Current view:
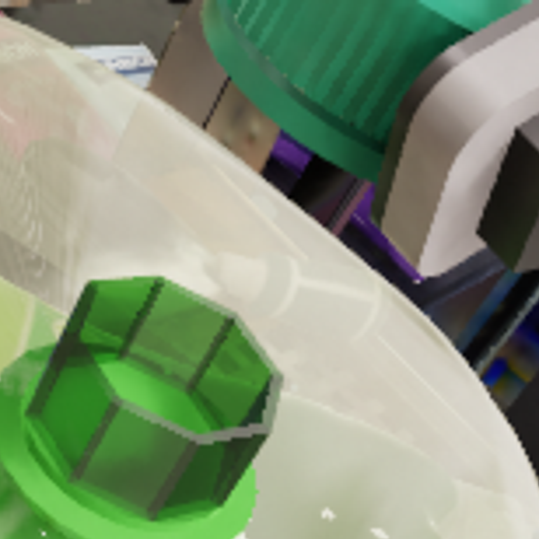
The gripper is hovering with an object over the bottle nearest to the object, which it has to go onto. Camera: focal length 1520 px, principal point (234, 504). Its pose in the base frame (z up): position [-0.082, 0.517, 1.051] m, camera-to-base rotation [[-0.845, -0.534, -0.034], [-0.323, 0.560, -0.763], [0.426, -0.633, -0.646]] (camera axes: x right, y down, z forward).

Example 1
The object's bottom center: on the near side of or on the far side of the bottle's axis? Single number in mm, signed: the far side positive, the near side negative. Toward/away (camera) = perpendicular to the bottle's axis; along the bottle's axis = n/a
+2.7
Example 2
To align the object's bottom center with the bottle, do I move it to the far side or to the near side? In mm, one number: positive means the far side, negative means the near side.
-2.7
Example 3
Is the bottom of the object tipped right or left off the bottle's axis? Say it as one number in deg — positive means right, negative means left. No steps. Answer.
-2
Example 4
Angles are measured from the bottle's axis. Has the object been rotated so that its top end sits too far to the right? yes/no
yes
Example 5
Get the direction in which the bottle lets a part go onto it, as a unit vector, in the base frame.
[0.00, 0.00, -1.00]
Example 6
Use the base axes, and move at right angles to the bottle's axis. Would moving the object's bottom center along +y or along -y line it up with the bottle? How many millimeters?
+y, 2.8 mm
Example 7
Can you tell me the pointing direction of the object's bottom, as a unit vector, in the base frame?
[0.04, 0.03, -1.00]
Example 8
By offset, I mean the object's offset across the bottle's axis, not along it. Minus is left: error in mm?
1.2 mm
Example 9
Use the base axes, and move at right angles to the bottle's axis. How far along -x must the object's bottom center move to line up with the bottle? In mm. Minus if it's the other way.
-1.0
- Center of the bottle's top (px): (178, 355)
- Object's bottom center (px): (348, 86)
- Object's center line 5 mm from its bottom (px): (376, 43)
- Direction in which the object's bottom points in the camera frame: [-0.47, 0.63, 0.62]
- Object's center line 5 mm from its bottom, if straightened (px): (374, 42)
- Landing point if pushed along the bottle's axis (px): (195, 348)
